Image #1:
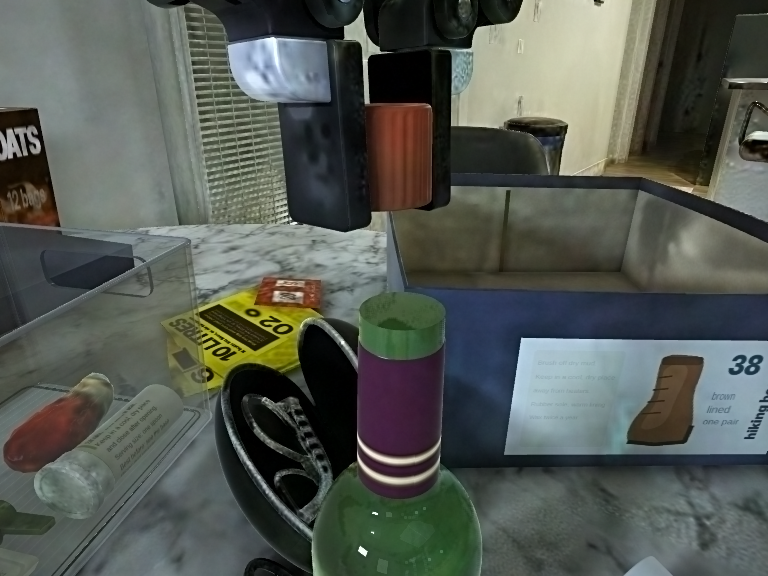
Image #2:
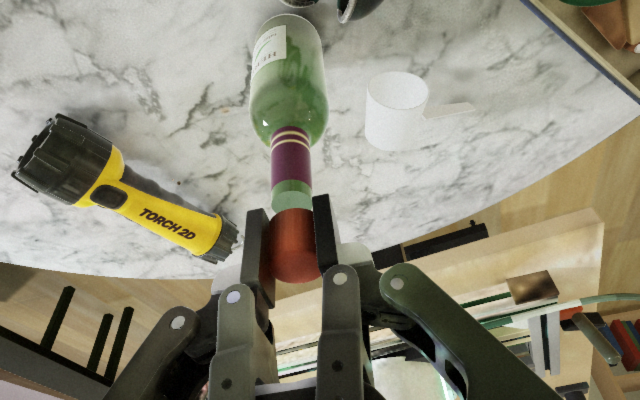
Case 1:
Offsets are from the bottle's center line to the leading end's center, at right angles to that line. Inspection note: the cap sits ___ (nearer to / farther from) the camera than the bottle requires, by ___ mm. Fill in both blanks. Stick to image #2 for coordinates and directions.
Nearer to, 12.3 mm

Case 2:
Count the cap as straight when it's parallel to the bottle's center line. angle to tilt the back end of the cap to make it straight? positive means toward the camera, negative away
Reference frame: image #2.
-3°

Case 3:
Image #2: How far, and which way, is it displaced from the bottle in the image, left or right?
1.6 mm right

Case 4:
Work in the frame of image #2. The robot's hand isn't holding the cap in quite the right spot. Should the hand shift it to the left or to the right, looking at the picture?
It should shift it to the left.

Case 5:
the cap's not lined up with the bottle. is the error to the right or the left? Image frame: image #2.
to the right
